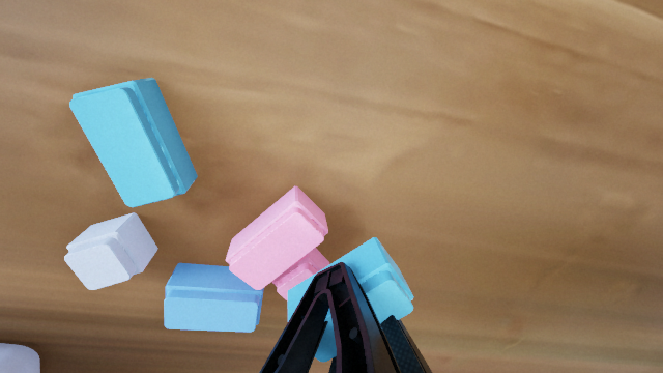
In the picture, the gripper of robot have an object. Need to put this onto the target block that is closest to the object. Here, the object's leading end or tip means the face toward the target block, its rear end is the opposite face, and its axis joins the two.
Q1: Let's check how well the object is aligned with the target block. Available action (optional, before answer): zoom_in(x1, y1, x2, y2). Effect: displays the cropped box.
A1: zoom_in(180, 53, 500, 373)
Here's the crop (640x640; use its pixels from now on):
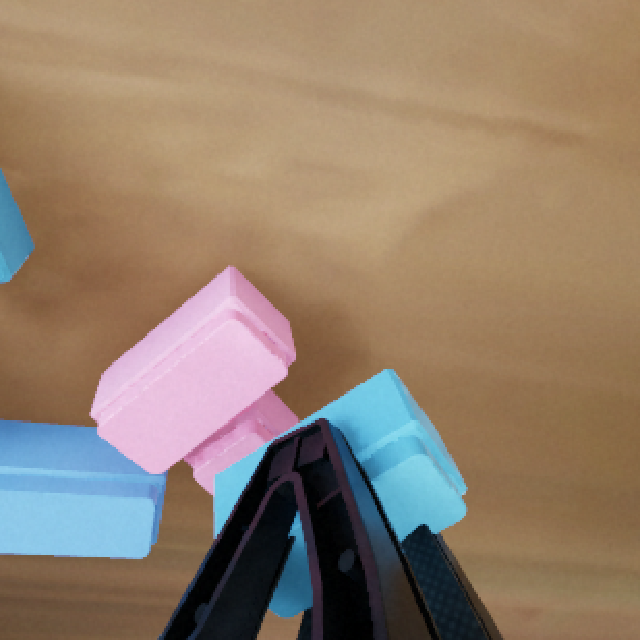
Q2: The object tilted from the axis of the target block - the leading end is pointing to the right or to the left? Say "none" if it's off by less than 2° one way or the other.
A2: none
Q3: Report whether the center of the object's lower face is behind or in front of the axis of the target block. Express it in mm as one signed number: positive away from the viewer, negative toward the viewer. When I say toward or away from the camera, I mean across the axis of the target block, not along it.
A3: 8.9
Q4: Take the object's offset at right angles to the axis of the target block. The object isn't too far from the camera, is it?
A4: Yes, it is.
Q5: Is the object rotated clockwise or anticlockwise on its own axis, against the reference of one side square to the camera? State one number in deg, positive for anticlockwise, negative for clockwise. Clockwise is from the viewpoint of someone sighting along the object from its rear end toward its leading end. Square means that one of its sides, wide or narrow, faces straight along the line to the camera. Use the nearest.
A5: 21
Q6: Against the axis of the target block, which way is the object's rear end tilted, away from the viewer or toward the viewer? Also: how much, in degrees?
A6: 1° away
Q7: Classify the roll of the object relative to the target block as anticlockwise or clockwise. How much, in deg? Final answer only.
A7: 7° clockwise
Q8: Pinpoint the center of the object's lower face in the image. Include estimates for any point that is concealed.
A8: (327, 454)
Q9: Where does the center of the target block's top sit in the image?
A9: (192, 402)
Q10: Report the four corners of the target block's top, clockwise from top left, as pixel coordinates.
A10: (90, 431), (233, 314), (293, 372), (156, 480)
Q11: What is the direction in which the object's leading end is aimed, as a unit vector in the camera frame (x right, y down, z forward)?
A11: [-0.14, -0.41, 0.90]
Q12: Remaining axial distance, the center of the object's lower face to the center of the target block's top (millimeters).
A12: 9.5 mm
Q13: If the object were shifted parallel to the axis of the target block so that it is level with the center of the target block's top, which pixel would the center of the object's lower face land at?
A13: (319, 423)
